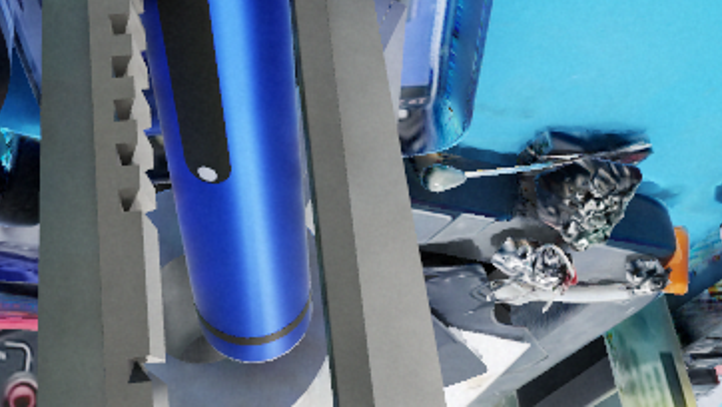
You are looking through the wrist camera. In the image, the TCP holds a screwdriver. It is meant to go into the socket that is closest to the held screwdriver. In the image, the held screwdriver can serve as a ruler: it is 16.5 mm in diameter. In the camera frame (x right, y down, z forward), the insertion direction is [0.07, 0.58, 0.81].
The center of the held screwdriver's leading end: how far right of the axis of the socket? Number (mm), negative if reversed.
7
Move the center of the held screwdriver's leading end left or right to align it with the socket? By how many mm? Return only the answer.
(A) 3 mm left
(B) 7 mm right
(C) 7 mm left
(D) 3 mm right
C
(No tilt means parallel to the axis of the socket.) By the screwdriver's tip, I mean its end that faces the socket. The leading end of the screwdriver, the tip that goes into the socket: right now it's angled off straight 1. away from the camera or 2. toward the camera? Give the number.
2
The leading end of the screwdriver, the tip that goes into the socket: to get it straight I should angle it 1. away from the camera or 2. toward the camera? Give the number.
1
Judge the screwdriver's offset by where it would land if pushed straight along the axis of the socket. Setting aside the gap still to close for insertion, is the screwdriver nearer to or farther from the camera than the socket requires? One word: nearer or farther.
nearer
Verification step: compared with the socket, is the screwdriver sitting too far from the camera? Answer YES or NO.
NO
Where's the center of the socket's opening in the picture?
[202, 305]
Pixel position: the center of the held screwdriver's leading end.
[255, 316]
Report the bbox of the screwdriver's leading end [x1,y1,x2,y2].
[199, 268, 311, 367]
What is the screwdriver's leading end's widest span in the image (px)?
112 px
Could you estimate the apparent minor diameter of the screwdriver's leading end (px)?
98 px
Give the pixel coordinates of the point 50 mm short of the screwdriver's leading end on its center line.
[223, 73]
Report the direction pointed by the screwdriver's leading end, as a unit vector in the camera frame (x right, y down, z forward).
[0.08, 0.75, 0.66]
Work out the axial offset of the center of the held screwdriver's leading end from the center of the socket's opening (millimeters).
4 mm
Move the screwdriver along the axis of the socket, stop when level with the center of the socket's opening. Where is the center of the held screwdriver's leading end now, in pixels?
[257, 326]
